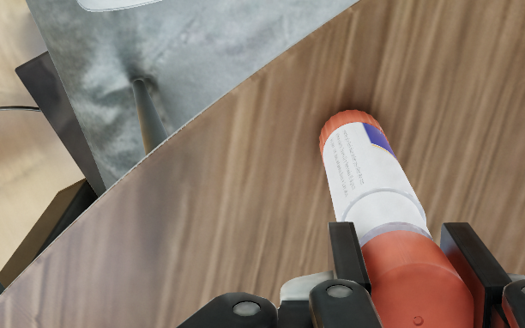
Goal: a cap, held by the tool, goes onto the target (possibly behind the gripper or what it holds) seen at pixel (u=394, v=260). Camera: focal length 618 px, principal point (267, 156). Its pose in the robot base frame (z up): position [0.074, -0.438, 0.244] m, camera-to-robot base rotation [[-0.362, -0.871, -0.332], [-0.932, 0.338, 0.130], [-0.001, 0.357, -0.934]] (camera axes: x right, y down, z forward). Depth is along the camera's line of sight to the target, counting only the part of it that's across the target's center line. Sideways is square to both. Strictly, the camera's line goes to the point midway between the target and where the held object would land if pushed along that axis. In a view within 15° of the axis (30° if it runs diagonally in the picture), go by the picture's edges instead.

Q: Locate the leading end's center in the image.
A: (399, 278)
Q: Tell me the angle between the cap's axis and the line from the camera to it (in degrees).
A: 23
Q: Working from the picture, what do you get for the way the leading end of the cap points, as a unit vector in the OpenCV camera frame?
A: [0.05, -0.17, 0.98]
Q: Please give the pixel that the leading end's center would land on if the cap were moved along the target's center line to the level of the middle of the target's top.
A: (396, 269)
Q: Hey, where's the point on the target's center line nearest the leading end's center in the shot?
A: (398, 269)
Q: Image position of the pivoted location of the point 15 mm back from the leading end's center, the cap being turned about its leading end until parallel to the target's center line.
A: (411, 312)
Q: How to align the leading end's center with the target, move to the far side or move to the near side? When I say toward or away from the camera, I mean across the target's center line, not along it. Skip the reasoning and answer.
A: Near side
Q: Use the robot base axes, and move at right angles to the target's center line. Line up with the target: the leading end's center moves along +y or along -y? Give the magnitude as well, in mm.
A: 1 mm -y
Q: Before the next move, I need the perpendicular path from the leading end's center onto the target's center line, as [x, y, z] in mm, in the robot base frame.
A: [2.9, -0.5, 0.0]
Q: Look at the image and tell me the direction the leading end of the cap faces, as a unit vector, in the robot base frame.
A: [-0.19, 0.03, -0.98]
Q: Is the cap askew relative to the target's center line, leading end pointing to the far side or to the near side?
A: Far side
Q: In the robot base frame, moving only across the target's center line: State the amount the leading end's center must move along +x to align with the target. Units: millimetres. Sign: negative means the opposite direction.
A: +3
